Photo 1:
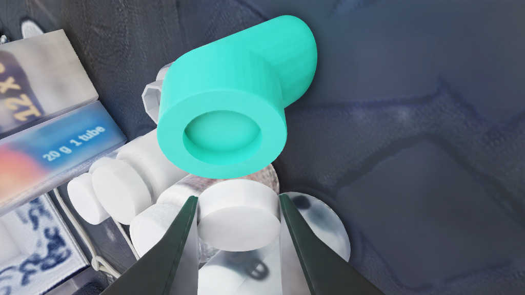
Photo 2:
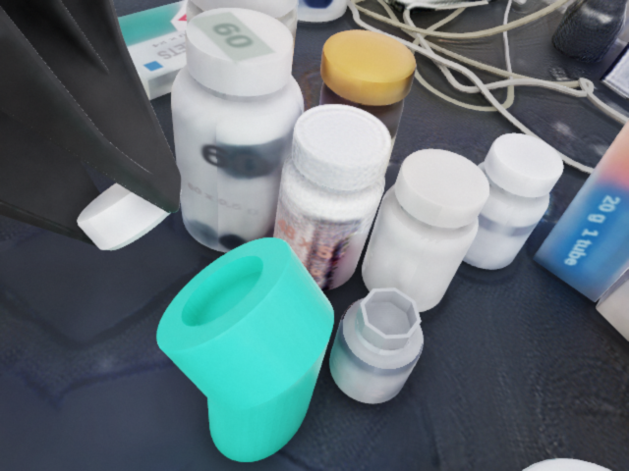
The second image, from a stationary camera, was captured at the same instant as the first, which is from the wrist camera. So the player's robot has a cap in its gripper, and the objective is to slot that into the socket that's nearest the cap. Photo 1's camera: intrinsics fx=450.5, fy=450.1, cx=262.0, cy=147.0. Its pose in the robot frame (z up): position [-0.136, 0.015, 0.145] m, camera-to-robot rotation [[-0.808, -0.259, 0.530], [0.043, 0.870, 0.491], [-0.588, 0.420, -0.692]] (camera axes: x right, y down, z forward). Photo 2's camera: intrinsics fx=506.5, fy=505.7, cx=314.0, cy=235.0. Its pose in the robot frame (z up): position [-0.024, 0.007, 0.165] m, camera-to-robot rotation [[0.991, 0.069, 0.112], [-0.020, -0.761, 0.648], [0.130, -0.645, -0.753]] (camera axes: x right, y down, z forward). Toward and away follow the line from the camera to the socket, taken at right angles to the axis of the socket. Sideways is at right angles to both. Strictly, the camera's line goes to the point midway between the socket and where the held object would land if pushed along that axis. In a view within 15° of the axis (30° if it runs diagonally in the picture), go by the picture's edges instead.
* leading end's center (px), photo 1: (238, 201)
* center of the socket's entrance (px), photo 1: (222, 139)
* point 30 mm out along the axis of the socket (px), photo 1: (223, 205)
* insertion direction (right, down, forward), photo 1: [-0.07, -0.74, 0.67]
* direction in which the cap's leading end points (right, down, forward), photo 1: [-0.05, -0.74, 0.67]
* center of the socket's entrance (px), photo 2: (222, 289)
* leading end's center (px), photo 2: (144, 221)
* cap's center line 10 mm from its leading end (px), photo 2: (120, 193)
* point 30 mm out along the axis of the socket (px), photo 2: (158, 212)
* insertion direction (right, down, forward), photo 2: [0.51, 0.75, 0.41]
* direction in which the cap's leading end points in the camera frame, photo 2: [0.50, 0.76, 0.42]
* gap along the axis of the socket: 29.9 mm
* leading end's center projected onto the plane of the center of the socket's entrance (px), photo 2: (208, 297)
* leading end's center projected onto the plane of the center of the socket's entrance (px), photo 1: (235, 135)
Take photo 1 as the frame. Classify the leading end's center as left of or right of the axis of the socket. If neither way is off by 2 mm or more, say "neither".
right
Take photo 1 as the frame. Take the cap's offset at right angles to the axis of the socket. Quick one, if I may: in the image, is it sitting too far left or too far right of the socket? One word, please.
right
